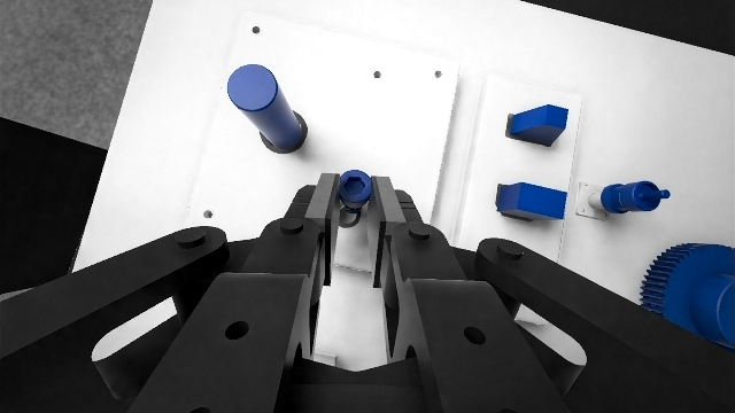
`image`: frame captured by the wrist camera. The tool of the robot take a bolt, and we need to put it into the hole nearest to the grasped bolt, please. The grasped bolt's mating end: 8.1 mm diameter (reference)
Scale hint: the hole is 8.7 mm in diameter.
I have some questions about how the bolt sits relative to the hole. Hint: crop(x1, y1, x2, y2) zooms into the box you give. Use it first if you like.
crop(310, 140, 430, 260)
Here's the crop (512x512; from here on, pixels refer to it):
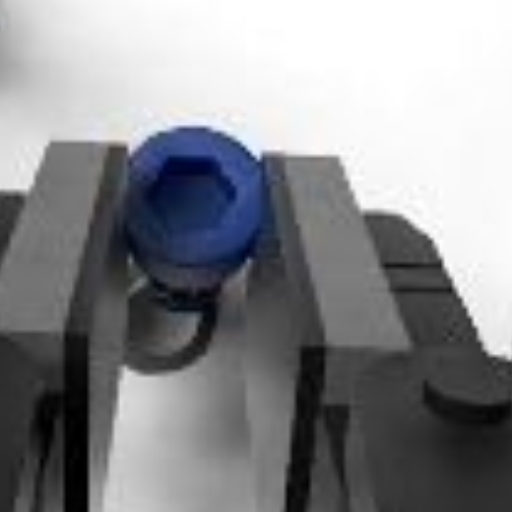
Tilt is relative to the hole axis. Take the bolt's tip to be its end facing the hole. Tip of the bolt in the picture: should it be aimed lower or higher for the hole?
higher
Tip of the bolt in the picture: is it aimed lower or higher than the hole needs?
lower
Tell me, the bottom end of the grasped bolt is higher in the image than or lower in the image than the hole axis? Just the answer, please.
higher
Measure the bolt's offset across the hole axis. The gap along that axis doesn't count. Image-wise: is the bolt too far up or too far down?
Too far up
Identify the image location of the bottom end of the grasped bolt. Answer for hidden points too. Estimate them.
[185, 278]
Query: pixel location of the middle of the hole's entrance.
[159, 315]
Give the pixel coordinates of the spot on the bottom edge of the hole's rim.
[158, 356]
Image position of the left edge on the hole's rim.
[117, 315]
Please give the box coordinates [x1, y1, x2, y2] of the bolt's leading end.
[147, 242, 223, 315]
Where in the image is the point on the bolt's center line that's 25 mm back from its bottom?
[191, 206]
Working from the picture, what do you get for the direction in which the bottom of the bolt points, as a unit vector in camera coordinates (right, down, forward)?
[-0.07, 0.25, 0.97]
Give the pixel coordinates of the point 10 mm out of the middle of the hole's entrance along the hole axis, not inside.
[157, 311]
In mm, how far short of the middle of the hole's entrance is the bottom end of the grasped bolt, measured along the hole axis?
Unclear when looking along the axis: about 0 to 5 mm. A side view would help.
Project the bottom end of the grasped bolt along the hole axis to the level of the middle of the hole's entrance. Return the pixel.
[185, 280]
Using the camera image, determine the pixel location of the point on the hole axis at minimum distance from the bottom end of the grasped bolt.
[158, 314]
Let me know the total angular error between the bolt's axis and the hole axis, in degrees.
10.4°
